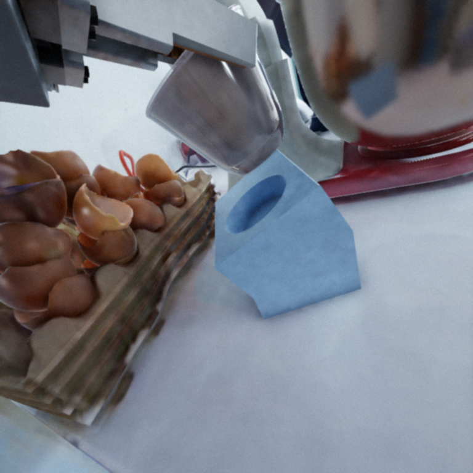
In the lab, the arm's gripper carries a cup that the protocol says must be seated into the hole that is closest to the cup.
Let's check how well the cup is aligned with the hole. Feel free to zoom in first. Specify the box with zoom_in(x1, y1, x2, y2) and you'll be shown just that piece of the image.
zoom_in(160, 40, 420, 300)
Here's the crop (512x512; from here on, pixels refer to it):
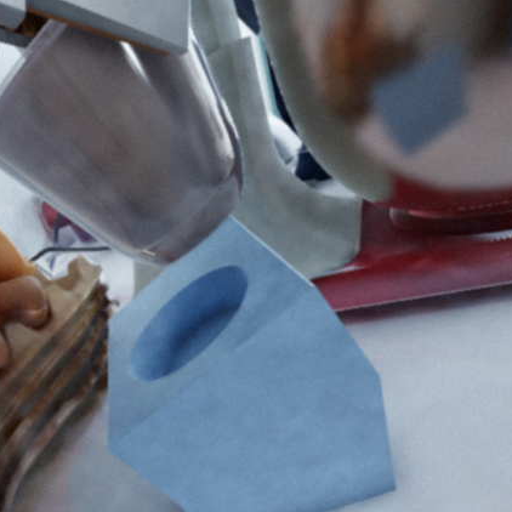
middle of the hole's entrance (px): [183, 321]
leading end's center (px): [196, 225]
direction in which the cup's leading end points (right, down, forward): [0.66, 0.62, 0.43]
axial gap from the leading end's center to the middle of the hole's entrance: 22 mm
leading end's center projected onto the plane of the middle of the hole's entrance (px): [234, 272]
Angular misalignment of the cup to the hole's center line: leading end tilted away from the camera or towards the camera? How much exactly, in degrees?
0°
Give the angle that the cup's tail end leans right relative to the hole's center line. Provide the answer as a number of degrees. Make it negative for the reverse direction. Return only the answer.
0
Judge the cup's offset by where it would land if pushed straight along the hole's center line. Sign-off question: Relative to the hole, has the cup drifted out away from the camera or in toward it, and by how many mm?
Out away from the camera, 2 mm
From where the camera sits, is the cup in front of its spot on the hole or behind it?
behind
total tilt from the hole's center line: 0°
